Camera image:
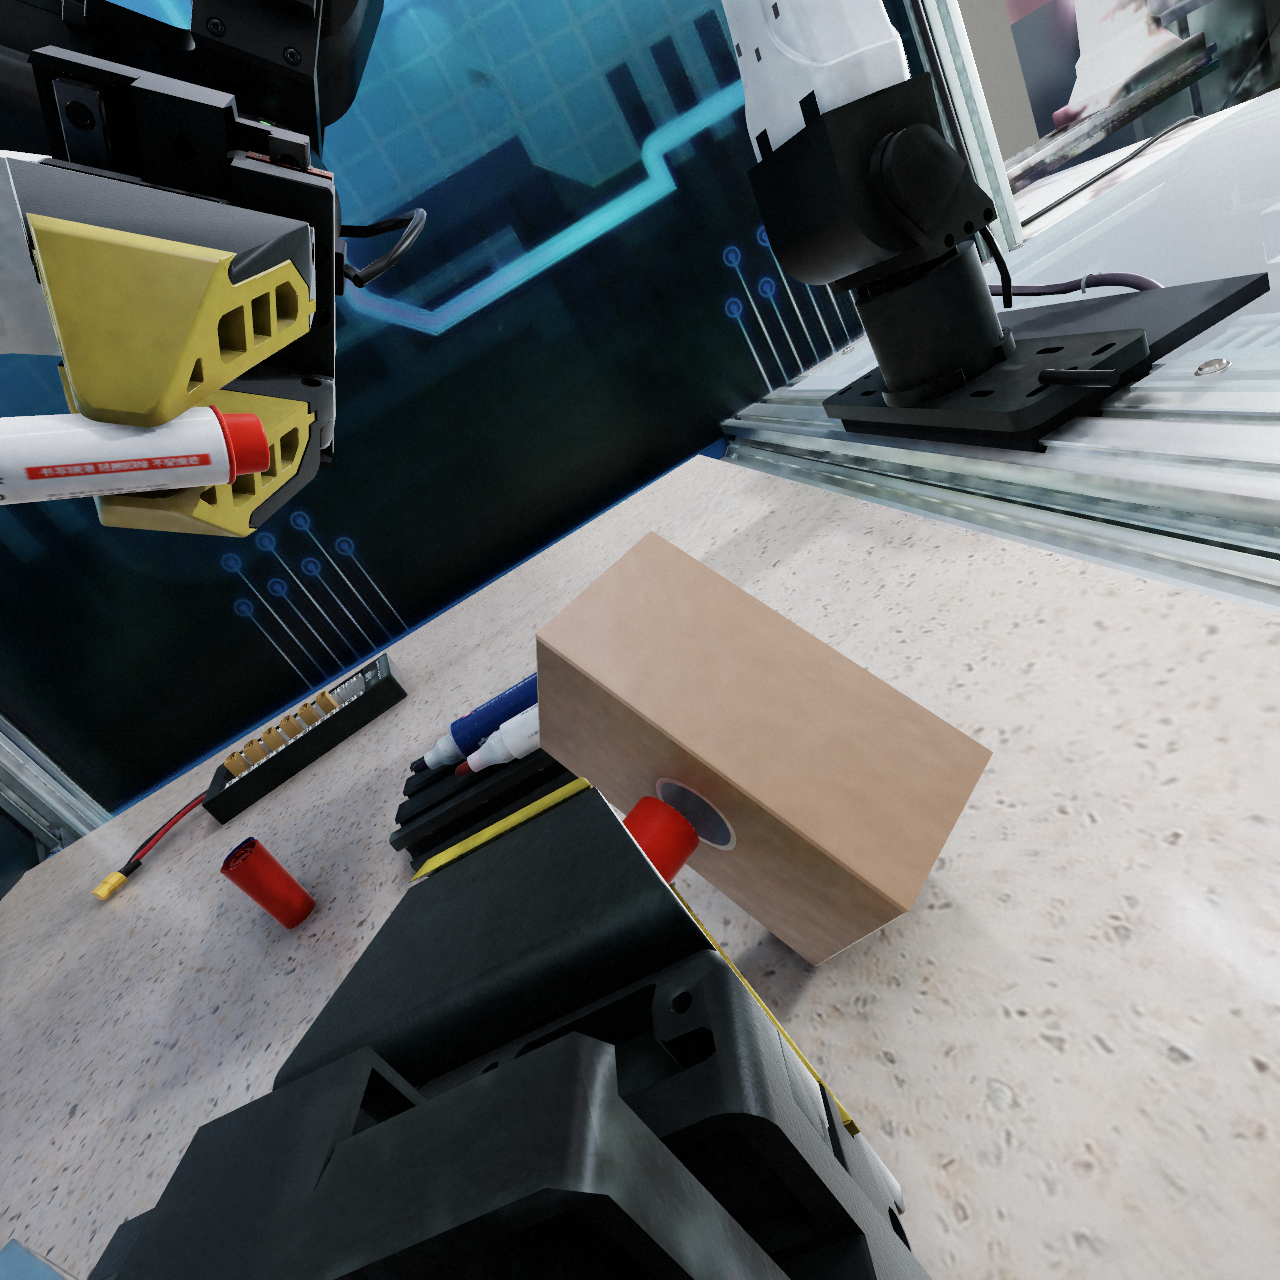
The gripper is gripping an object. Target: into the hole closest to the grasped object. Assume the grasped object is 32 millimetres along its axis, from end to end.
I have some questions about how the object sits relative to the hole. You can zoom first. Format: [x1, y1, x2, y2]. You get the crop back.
[590, 740, 770, 920]
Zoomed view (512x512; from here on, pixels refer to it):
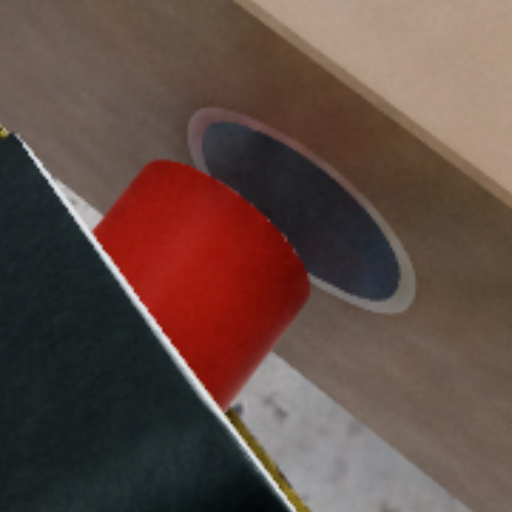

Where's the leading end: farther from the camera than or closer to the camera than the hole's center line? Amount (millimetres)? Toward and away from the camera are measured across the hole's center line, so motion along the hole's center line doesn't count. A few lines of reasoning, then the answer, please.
Leading end at (225, 232), hole at (298, 211)
Gap along the axis ≈ 3.8 mm
Pushed straight in, it lands at (255, 194)
Its miss has a component of 13.9 px farther from the camera
Scale that way ≈ 5.03 px/mm
Offset = 13.9 / 5.03 = 2.8 mm
So: 2.8 mm farther

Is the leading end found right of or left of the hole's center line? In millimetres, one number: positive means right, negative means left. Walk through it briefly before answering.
Leading end at (225, 232), hole at (298, 211)
Gap along the axis ≈ 3.8 mm
Pushed straight in, it lands at (255, 194)
Its miss has a component of 44.3 px left
Scale that way ≈ 13.61 px/mm
Offset = 44.3 / 13.61 = 3.3 mm
So: -3.3

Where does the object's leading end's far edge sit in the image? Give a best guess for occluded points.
(204, 261)

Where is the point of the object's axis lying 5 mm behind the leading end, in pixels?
(186, 283)
